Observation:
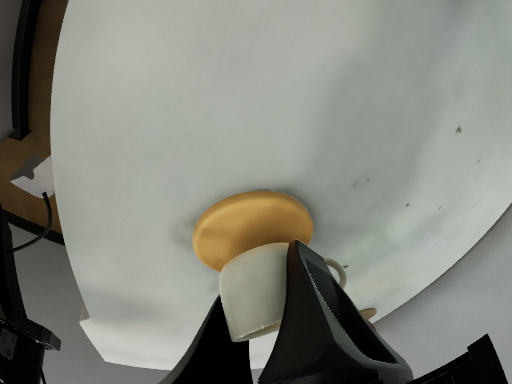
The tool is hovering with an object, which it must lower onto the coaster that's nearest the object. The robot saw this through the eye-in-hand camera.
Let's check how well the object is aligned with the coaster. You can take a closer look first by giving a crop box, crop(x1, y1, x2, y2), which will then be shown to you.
crop(110, 134, 360, 384)
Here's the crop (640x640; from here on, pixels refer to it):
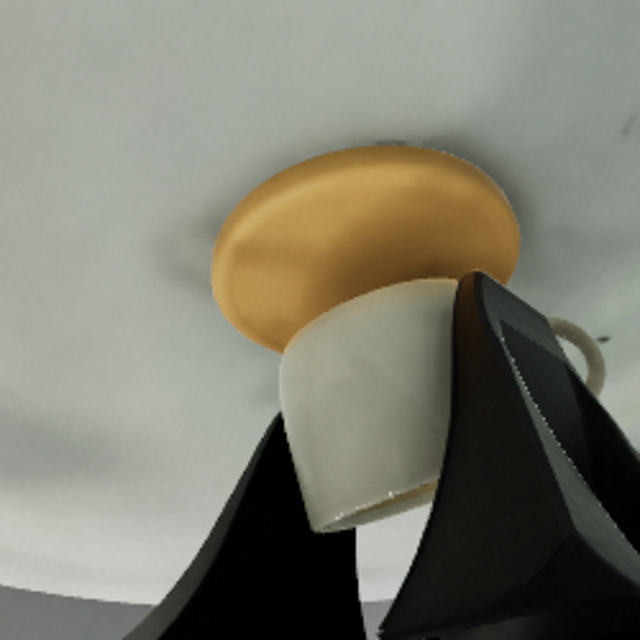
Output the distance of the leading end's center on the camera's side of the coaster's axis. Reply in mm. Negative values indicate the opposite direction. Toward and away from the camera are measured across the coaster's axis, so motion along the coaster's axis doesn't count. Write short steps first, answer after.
Leading end at [378, 326], coaster at [370, 282]
Gap along the axis ≈ 10.3 mm
Pushed straight on, it lands at [370, 290]
Its miss has a component of 8.2 px further from the camera
Scale that way ≈ 2.46 px/mm
Offset = 8.2 / 2.46 = 3.3 mm
Answer: -3.3
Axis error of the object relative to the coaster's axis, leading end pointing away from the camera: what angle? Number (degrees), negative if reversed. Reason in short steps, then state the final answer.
If it were straight, the object would be seen about 58° from end-on
It's seen about 69° from end-on
Its tail end leans 69 - 58 = 11° further from the camera, so its leading end points nearer to the camera
Answer: -11
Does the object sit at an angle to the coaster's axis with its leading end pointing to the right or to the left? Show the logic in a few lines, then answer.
Leading end at [378, 326]
30 mm back along its center line: [425, 447]
If it were straight, that would be at [403, 447]
The difference has a component of 21.5 px to the right
At about 4.91 px/mm, that's 21.5 / 4.91 = 4.4 mm
Its tail end leans asin(4.4 / 30) = 8° that way, so its leading end points to the left
Answer: left
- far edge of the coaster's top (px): [385, 357]
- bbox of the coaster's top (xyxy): [211, 163, 521, 361]
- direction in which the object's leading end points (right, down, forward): [-0.32, -0.73, 0.61]
